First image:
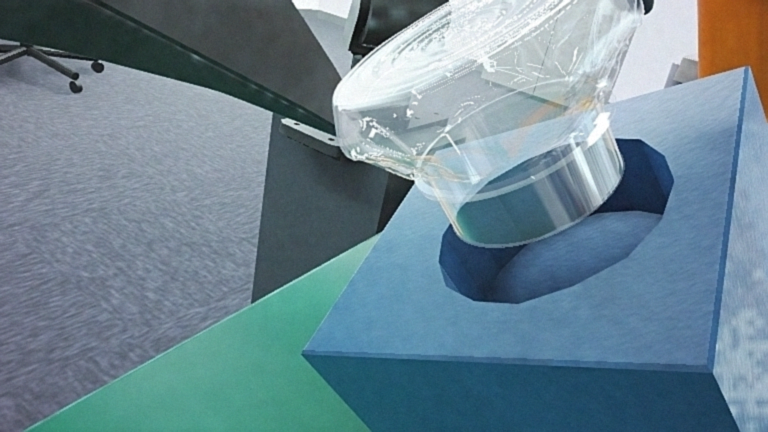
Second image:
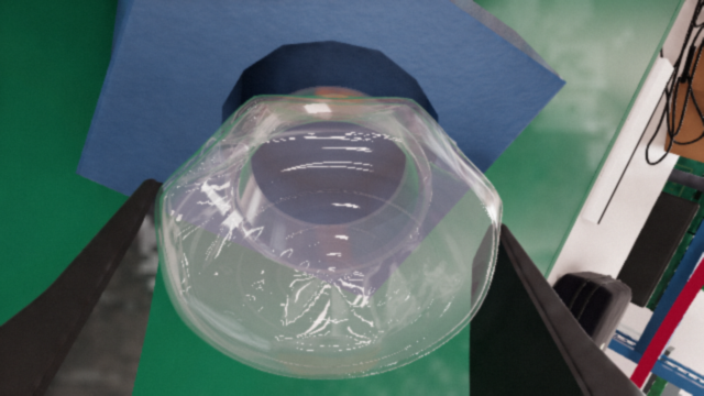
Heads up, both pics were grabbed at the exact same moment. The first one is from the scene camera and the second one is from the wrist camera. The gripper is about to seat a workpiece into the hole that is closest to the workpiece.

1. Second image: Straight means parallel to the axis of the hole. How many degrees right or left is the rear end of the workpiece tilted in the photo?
3° right.
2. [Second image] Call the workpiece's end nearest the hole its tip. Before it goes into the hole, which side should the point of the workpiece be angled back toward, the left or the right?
It should be angled back toward the right.
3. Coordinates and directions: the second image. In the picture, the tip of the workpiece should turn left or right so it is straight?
right
